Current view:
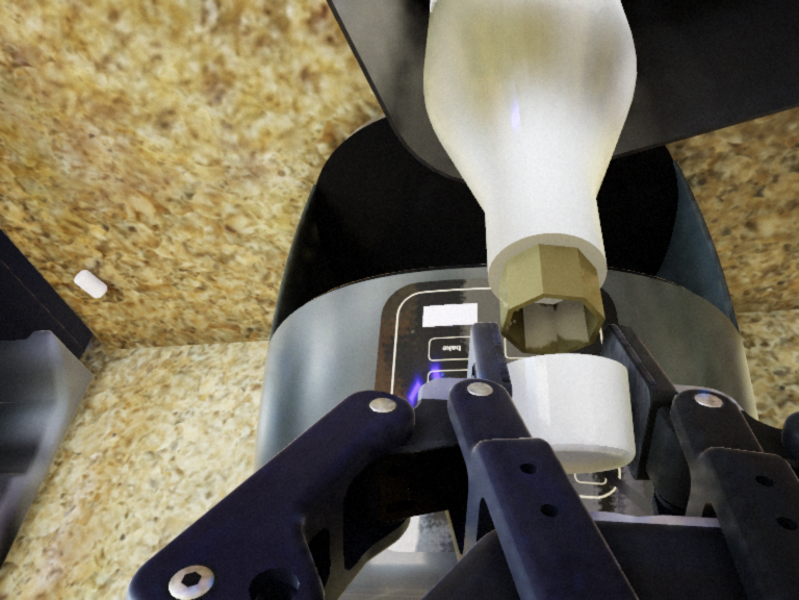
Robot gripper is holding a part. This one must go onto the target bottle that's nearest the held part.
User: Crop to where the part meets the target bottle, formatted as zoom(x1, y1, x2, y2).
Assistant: zoom(440, 270, 690, 520)
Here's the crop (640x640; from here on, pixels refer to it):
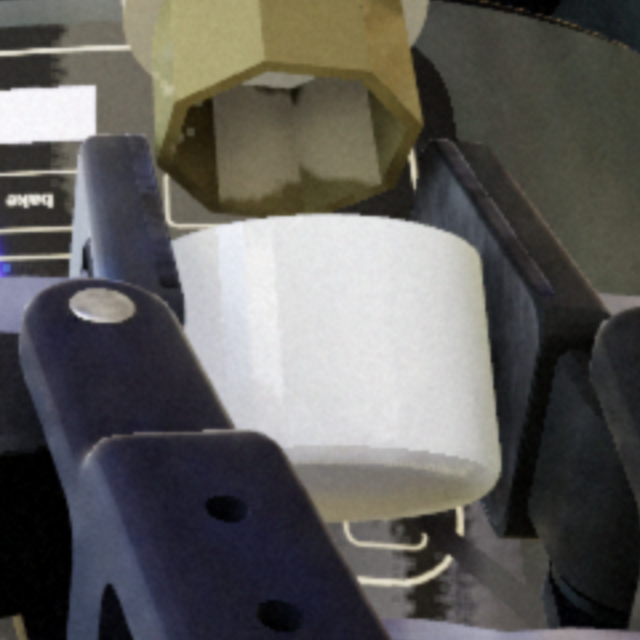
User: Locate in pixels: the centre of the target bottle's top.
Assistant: (287, 145)
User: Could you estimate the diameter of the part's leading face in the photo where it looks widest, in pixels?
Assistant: 345 px
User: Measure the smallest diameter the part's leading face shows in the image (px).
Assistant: 108 px
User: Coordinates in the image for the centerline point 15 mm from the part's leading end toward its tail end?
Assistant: (316, 436)
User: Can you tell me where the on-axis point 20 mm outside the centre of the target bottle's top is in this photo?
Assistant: (305, 321)
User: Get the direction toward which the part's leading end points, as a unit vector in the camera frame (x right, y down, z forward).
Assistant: [0.04, -0.90, 0.43]
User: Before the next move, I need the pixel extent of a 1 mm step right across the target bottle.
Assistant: 10.7
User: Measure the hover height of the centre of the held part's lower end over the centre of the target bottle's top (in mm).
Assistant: 13.2 mm
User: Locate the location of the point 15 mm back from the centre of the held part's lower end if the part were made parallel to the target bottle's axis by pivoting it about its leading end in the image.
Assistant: (319, 419)
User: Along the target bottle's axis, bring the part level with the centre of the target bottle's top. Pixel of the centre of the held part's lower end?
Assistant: (292, 162)
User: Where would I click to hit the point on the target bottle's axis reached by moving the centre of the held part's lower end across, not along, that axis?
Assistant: (299, 257)
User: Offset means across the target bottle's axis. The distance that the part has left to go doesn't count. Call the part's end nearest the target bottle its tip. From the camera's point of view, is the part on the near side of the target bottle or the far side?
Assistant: The far side.
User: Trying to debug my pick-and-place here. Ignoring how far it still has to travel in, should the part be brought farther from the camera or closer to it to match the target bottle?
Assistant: Closer
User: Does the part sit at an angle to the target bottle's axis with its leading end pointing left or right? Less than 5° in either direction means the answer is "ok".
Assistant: ok
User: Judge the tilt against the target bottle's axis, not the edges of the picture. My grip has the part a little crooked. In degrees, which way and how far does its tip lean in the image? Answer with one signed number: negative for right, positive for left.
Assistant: -2°
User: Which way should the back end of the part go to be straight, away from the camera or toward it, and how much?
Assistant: Toward the camera, 15 degrees.
